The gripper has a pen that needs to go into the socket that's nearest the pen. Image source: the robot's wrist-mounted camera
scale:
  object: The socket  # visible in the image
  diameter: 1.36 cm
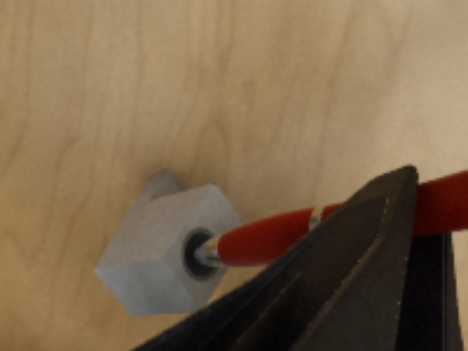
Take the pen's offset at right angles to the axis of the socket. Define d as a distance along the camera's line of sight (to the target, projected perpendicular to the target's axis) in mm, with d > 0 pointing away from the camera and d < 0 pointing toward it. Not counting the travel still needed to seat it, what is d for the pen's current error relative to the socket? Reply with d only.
-4.4
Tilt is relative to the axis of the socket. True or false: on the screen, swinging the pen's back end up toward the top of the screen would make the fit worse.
True
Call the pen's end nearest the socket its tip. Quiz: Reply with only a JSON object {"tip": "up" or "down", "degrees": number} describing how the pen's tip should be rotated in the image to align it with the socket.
{"tip": "up", "degrees": 2}
